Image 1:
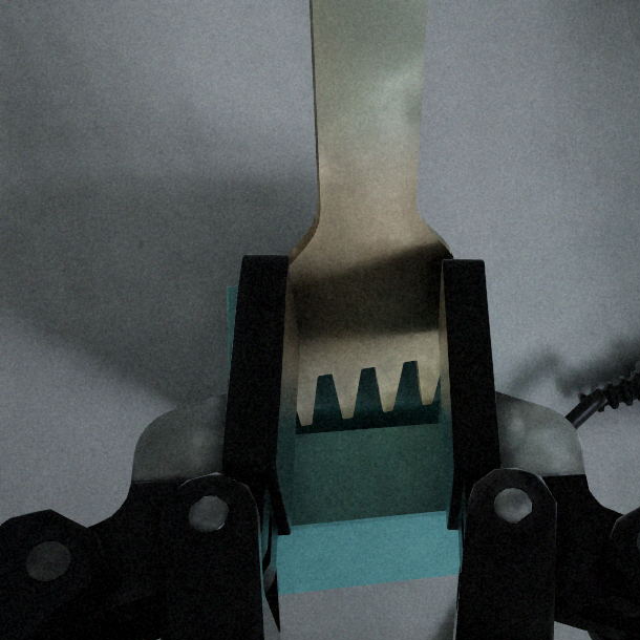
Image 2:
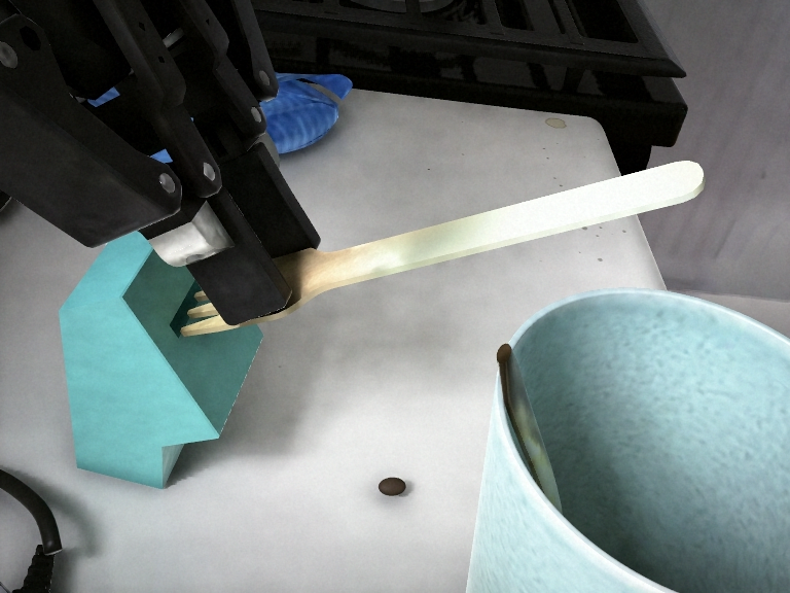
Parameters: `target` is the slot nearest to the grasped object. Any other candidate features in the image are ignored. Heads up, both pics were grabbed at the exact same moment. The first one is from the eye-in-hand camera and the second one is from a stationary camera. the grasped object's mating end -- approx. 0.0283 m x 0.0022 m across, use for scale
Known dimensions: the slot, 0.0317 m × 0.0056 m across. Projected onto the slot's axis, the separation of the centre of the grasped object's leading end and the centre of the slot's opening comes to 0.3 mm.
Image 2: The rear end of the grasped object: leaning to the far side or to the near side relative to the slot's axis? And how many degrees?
1° to the near side

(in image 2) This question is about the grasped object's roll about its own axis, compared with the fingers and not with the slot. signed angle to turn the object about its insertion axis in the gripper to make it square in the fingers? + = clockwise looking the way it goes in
+12°

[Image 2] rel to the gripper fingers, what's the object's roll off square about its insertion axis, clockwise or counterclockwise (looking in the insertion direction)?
counterclockwise

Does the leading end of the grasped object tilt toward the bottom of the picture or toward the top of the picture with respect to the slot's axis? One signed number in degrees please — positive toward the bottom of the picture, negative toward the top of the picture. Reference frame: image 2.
2

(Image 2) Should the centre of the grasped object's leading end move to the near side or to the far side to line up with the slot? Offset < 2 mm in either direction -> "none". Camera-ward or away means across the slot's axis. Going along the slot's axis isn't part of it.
none

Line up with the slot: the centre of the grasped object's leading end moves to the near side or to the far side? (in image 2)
far side

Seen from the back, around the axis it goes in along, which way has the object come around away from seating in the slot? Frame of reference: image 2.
Counterclockwise

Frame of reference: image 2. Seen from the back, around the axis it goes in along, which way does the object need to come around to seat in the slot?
Clockwise
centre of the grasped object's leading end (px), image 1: (366, 410)
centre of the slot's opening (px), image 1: (358, 417)
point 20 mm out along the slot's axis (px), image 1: (357, 345)
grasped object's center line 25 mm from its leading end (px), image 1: (367, 322)
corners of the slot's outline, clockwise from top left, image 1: (269, 412), (440, 400), (444, 422), (271, 436)
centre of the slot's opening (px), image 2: (192, 299)
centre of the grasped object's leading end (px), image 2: (192, 305)
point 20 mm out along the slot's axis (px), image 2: (245, 287)
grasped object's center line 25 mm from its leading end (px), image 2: (258, 289)
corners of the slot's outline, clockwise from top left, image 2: (204, 262), (212, 275), (178, 338), (169, 325)
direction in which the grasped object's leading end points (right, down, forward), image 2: [-0.90, 0.21, 0.39]
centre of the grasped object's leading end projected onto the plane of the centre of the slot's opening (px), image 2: (192, 306)
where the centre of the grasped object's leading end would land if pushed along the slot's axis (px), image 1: (366, 411)

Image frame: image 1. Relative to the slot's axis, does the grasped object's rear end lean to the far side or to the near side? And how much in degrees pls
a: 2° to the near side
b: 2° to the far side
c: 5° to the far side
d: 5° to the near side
a
